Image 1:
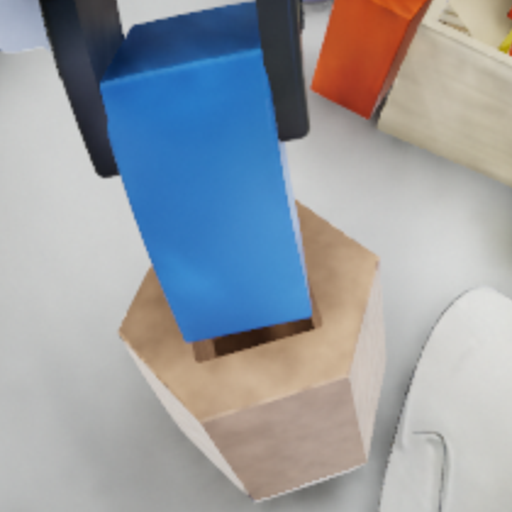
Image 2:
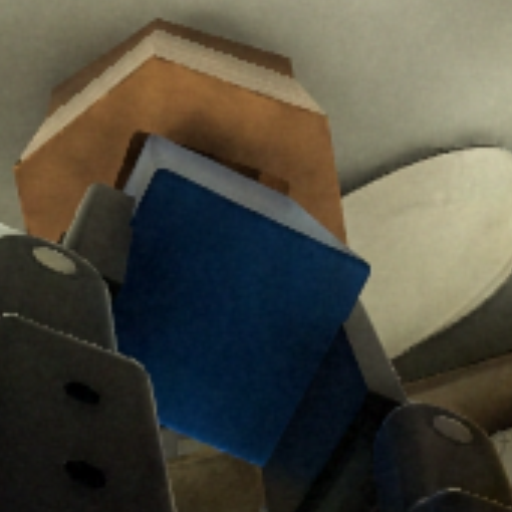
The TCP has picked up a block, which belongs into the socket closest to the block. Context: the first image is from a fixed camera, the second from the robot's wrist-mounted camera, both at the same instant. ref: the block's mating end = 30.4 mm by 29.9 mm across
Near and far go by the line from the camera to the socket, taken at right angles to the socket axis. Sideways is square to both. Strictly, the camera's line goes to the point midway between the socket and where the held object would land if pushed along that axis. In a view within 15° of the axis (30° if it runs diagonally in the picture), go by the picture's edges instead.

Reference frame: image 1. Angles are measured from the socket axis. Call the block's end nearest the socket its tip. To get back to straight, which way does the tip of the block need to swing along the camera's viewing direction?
Away from the camera

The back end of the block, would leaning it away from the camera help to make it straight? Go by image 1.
No

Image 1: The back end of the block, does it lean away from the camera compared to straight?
Yes

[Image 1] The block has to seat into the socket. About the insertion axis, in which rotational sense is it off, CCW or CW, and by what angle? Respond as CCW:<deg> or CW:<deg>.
CW:7

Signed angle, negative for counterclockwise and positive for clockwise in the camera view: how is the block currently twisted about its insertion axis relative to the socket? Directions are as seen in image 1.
7°
